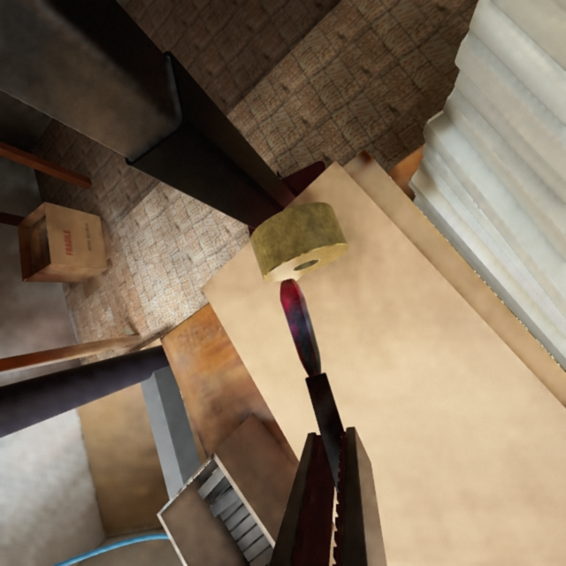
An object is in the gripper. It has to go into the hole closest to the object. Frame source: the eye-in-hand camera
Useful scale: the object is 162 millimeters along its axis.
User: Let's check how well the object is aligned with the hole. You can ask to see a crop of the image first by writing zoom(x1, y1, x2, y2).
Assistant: zoom(220, 240, 380, 400)
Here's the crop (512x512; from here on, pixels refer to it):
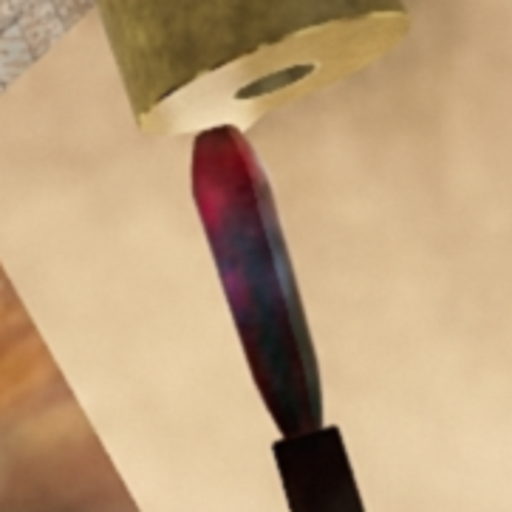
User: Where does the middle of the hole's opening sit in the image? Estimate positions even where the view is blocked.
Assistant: x=274, y=82
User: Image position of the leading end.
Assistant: x=215, y=134
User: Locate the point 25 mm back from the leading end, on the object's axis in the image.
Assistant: x=249, y=246
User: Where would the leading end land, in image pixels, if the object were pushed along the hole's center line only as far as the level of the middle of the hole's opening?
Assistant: x=202, y=97
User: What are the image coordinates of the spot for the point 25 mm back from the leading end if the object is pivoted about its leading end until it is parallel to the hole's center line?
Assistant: x=256, y=246
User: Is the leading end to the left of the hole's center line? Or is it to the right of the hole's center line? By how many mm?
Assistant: 16.2 mm left
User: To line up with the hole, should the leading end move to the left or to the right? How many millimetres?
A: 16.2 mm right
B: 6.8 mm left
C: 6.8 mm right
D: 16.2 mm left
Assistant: A
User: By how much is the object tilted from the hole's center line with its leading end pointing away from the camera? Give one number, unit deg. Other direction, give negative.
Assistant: 9.9
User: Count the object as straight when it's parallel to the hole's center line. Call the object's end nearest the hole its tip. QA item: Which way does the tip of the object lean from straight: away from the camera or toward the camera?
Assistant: The tip leans 9.9° away from the camera.
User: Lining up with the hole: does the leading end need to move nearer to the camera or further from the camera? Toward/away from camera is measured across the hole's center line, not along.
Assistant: further
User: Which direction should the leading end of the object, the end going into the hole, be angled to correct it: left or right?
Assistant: left
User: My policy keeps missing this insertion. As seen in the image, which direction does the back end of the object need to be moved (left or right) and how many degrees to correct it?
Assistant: Right, 2.7 degrees
